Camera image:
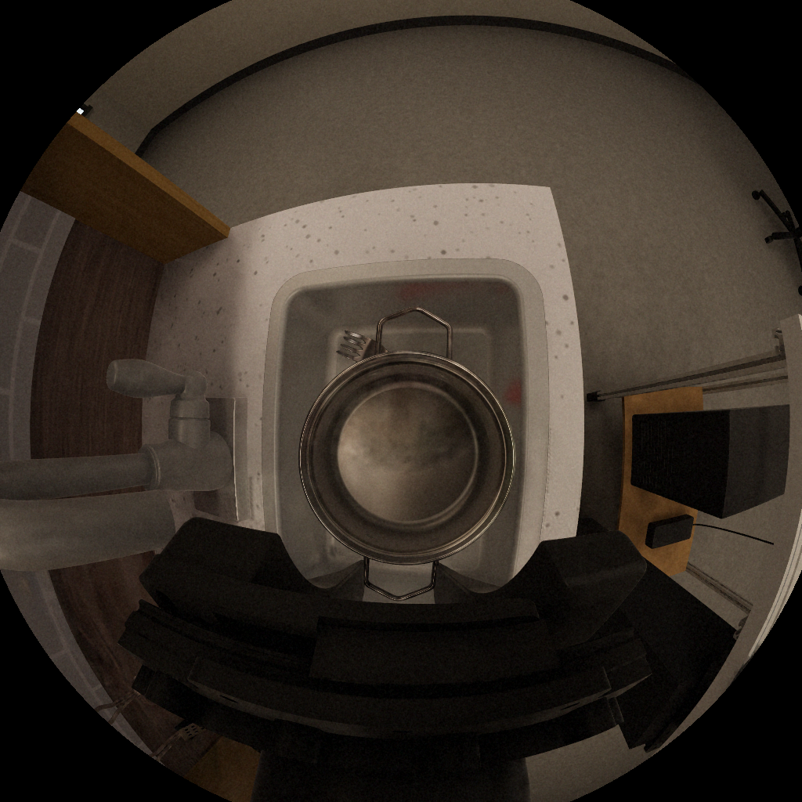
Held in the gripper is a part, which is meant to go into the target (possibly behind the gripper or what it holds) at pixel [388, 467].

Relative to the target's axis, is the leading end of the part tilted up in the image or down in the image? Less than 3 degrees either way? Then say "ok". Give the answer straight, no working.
ok
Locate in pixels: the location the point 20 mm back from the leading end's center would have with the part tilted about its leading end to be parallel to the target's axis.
[399, 460]
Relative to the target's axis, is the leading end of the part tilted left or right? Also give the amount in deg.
left, 10 degrees
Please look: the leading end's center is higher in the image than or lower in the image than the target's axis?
higher
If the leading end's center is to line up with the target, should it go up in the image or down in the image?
down
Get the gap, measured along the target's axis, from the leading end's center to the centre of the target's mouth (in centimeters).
1.32 cm
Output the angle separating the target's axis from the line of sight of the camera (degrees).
16 degrees
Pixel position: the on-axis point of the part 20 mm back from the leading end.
[407, 459]
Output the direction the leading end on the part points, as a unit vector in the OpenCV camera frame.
[0.01, 0.09, 1.00]
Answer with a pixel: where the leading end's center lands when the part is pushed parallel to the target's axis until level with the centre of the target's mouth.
[410, 452]
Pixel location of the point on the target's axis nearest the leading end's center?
[382, 470]
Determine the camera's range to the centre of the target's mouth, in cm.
17.9 cm
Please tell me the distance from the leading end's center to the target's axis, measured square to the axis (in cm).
1.60 cm
